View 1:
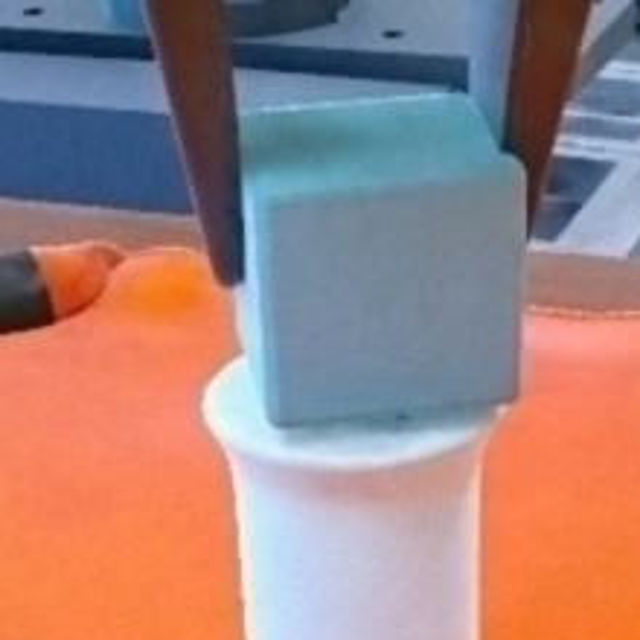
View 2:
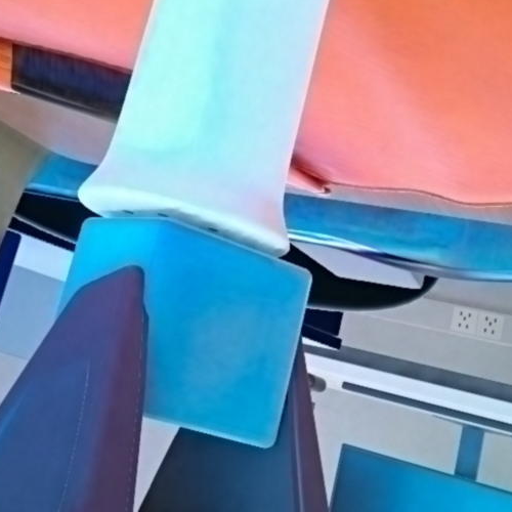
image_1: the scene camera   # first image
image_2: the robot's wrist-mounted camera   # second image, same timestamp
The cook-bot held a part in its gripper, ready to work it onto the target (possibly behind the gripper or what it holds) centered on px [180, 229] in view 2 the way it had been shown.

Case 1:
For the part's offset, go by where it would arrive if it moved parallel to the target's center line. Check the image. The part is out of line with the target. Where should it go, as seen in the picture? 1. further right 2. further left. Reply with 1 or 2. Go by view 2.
2
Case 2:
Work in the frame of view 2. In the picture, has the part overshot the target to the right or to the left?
It has overshot to the right.
